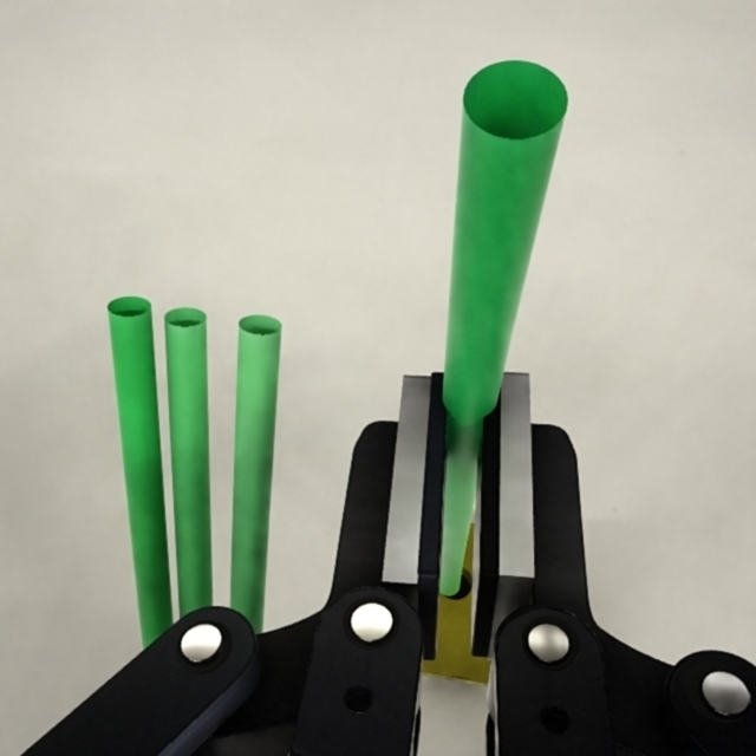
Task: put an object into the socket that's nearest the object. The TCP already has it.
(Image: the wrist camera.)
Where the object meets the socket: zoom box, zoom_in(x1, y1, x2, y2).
zoom_in(380, 530, 500, 650)
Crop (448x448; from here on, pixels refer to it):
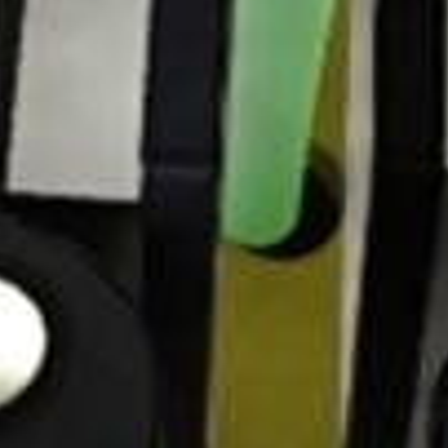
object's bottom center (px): (255, 204)
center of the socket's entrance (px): (279, 194)
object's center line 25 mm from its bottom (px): (261, 161)
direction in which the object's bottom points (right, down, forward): [0.06, 0.37, 0.93]
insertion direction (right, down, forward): [0.07, 0.37, 0.93]
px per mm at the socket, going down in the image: 10.3
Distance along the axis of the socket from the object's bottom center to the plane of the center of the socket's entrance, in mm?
Unclear from nearly end-on: about 0 to 29 mm. A side view would settle it.
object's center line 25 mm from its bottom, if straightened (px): (258, 161)
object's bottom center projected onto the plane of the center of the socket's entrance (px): (252, 235)
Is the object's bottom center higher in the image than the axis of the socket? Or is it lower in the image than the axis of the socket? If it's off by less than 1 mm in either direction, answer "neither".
lower
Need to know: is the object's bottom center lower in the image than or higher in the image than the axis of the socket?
lower
